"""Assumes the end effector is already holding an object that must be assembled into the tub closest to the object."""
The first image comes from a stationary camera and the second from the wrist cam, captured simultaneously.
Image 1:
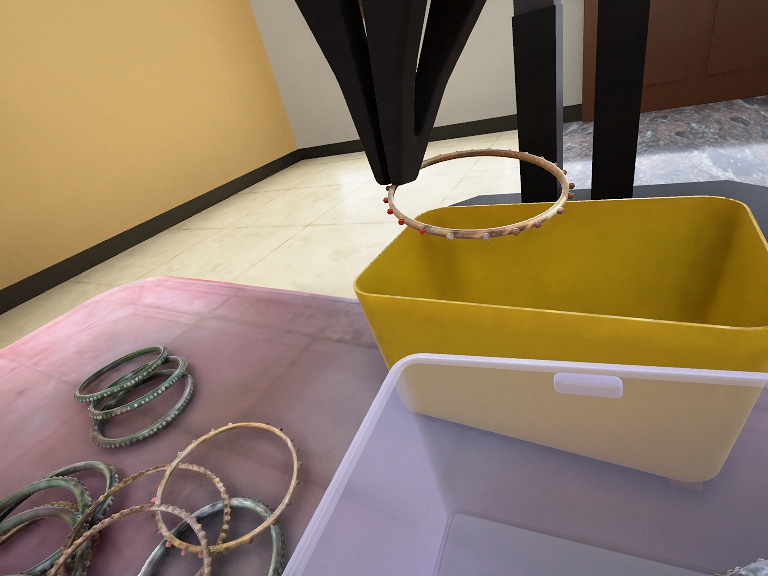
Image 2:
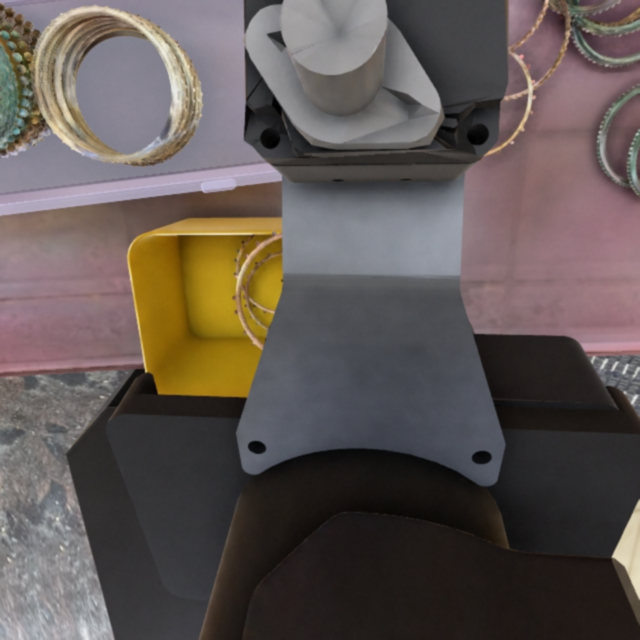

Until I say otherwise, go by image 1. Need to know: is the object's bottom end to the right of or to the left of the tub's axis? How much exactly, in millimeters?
left, 19.2 mm
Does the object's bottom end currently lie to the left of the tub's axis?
yes
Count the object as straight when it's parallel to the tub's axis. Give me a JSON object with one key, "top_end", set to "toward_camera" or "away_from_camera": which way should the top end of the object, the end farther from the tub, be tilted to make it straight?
{"top_end": "away_from_camera"}
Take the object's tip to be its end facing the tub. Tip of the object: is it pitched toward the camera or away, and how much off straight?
Away, 9°
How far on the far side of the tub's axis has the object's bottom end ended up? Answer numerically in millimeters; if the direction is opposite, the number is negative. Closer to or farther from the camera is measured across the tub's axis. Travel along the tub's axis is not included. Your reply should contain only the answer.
-14.8
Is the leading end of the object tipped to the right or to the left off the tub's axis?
left
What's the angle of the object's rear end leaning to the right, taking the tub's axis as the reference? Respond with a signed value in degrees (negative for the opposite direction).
7
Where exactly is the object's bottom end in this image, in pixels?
(474, 191)
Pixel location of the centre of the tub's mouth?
(537, 245)
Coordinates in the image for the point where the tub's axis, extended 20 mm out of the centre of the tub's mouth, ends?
(535, 194)
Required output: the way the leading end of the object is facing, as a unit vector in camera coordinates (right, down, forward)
[0.14, 0.75, 0.64]
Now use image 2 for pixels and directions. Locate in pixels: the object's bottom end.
(304, 299)
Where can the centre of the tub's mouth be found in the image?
(273, 319)
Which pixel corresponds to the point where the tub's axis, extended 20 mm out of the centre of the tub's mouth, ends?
(270, 335)
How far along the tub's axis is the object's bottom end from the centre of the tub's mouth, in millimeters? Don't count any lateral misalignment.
29.2 mm
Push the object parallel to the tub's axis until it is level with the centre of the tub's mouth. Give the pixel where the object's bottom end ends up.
(304, 279)
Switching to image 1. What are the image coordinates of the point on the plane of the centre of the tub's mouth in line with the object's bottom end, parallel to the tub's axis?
(483, 270)
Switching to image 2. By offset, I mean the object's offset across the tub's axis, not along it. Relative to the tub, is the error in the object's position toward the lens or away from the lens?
Toward the lens
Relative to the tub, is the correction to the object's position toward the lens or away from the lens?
Away from the lens
